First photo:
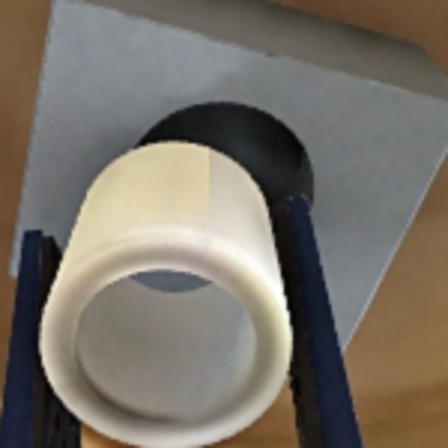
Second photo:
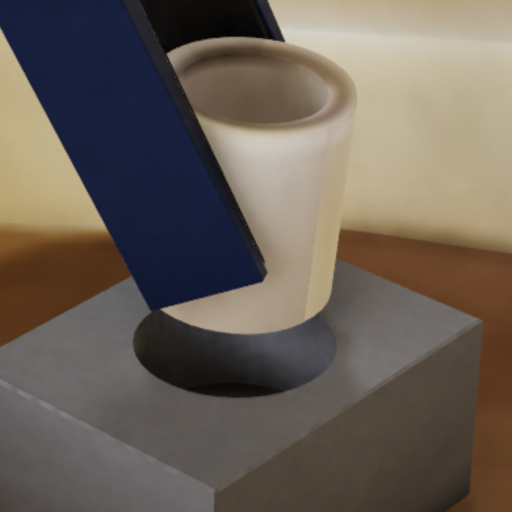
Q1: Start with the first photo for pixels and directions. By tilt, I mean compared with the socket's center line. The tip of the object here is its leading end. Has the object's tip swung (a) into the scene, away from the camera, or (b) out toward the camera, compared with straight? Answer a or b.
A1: a
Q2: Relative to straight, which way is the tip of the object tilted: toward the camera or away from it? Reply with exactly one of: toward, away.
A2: away
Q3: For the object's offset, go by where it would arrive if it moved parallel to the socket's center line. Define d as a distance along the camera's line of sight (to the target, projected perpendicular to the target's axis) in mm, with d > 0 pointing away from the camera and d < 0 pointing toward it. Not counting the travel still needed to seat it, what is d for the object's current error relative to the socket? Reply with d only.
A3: 5.2
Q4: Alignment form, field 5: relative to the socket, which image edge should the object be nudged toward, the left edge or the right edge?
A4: Right edge
